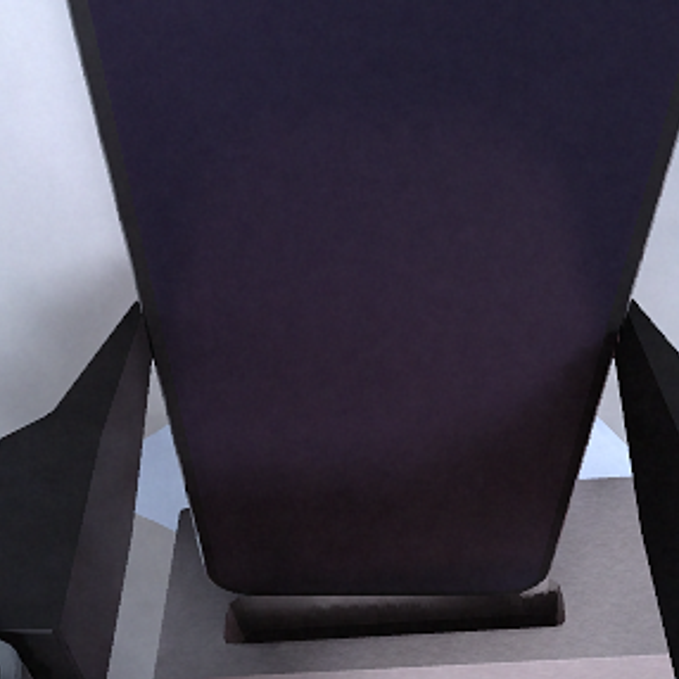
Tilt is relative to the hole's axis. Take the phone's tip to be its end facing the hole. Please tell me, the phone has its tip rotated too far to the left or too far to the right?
Too far to the left.
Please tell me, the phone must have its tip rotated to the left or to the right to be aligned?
To the right.
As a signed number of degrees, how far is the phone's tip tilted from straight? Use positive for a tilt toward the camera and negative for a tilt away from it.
-2°
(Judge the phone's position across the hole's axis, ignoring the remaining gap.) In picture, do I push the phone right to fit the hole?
Yes
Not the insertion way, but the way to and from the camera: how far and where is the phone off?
3 mm too far from the camera
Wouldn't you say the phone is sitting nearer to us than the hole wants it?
No
